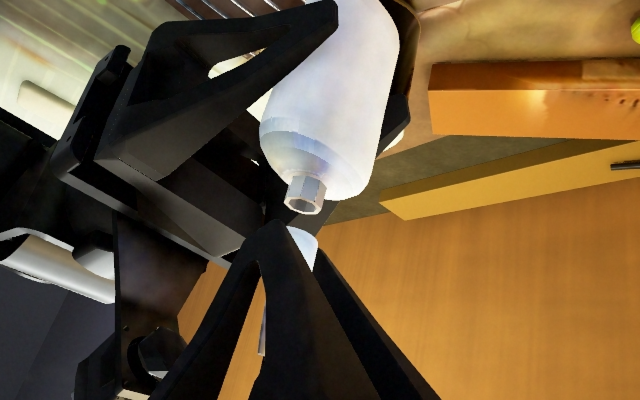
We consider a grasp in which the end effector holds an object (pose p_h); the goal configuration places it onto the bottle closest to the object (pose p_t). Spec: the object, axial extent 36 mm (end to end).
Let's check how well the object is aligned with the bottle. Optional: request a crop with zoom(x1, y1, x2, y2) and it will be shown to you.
zoom(210, 110, 480, 380)
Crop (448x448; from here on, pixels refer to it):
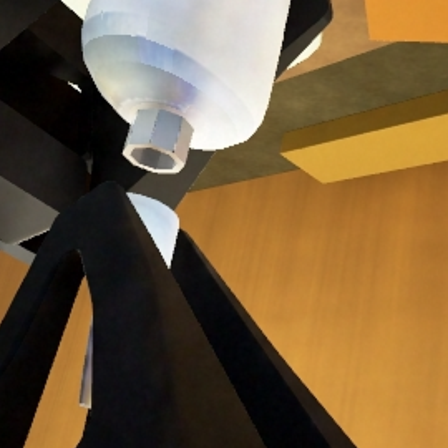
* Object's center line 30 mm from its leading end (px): (94, 373)
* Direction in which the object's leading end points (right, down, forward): [0.20, -0.82, 0.53]
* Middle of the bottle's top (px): (152, 159)
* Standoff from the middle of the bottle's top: 11.6 mm
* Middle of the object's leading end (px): (136, 215)
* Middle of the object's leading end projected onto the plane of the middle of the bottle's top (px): (152, 160)
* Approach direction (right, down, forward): [0.24, -0.87, 0.43]

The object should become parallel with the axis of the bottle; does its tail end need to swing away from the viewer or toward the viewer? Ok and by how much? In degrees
Away, 7 degrees

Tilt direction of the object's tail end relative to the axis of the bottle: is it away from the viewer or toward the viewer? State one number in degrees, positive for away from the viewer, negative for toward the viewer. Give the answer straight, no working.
-7

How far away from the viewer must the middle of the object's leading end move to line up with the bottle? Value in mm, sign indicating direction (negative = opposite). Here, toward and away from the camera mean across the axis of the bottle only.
-0.6
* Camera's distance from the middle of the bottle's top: 14.5 cm
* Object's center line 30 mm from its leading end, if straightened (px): (88, 376)
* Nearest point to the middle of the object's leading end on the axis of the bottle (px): (136, 214)
